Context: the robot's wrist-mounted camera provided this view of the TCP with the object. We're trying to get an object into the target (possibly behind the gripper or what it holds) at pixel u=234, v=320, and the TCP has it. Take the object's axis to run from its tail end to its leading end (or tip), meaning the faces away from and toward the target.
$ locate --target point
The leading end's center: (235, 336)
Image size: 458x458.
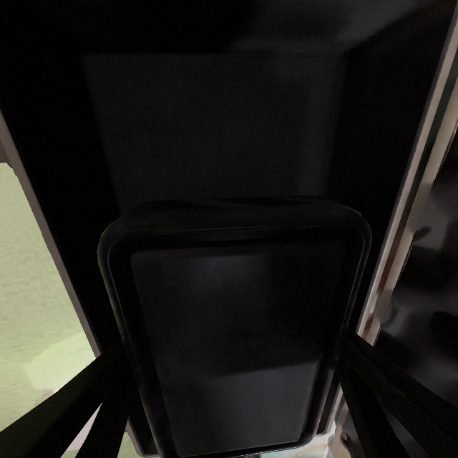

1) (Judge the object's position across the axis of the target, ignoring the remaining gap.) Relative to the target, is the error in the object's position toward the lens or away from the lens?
Away from the lens
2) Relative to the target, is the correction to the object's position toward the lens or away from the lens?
Toward the lens
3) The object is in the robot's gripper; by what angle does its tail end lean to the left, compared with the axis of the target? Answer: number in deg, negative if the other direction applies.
-1
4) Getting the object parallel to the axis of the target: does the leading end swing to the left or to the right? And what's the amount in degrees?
Right, 1°
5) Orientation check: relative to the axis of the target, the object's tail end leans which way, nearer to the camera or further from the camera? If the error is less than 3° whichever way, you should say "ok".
ok
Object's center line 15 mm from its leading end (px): (239, 365)
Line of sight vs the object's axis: 52°
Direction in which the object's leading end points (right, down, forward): [-0.09, -0.37, 0.92]
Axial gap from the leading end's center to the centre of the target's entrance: 2.6 mm
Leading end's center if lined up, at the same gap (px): (234, 325)
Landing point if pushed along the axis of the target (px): (235, 331)
